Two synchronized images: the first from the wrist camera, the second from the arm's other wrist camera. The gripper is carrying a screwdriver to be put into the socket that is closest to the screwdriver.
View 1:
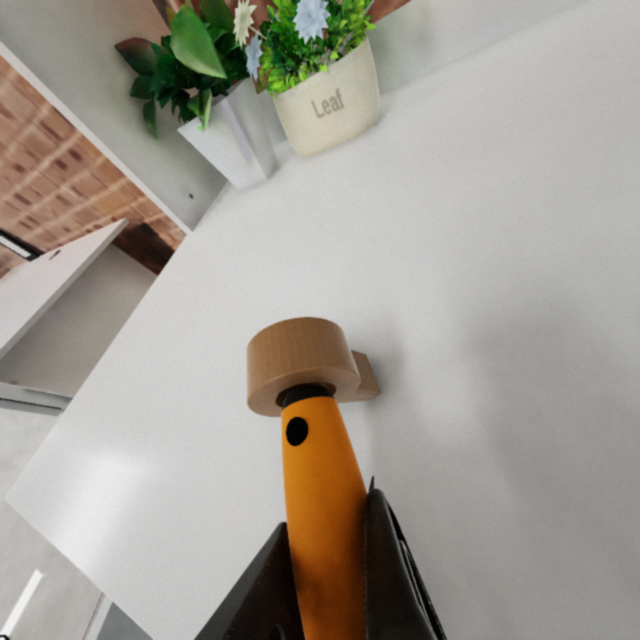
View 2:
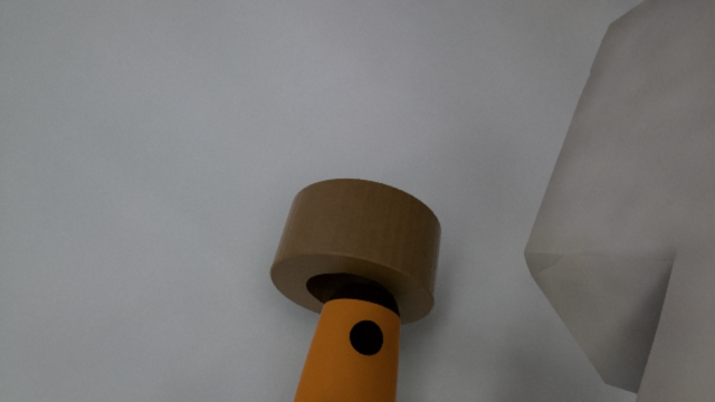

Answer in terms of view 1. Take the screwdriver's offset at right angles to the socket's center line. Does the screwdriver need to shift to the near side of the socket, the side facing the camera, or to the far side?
far
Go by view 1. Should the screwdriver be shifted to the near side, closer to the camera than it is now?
No
